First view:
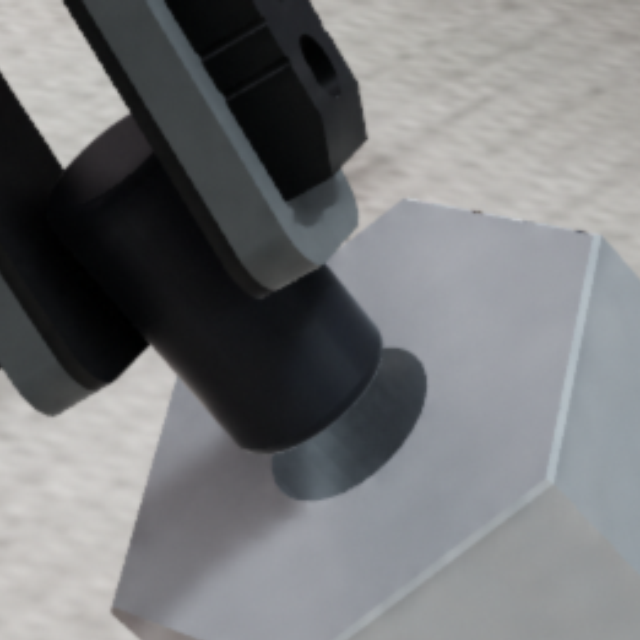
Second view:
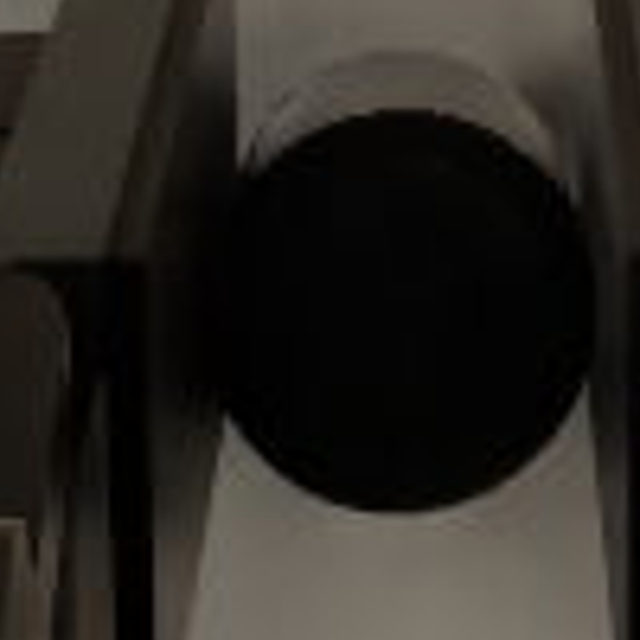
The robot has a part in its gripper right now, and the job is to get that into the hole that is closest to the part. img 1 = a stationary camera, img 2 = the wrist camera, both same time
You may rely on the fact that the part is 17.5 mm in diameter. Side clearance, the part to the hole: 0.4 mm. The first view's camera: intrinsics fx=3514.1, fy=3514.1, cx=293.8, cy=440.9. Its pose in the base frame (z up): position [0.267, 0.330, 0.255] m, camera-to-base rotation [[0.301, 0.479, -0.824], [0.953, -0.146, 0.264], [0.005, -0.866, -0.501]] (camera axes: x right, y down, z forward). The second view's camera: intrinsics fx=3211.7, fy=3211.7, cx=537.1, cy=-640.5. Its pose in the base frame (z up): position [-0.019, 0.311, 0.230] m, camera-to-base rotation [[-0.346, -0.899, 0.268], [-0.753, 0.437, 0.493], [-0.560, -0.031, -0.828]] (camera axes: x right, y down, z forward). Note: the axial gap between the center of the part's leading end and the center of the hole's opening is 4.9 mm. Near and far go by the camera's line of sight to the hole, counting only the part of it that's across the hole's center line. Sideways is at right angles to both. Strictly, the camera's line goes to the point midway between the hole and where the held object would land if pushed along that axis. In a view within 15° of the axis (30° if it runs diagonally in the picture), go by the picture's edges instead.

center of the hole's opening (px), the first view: [348, 423]
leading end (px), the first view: [315, 396]
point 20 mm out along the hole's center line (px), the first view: [224, 296]
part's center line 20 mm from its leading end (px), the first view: [189, 246]
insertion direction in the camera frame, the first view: [0.59, 0.59, 0.56]
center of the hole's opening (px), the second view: [398, 220]
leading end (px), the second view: [404, 213]
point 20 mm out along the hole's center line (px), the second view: [393, 204]
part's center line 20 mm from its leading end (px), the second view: [402, 274]
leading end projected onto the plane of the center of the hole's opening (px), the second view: [404, 217]
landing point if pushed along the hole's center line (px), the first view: [345, 426]
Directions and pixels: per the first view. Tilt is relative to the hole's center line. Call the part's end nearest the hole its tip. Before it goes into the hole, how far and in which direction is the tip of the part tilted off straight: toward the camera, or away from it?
9° toward the camera
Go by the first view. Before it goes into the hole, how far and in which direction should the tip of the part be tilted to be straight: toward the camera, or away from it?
9° away from the camera
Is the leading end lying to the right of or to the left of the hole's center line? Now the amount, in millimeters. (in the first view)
0.4 mm left
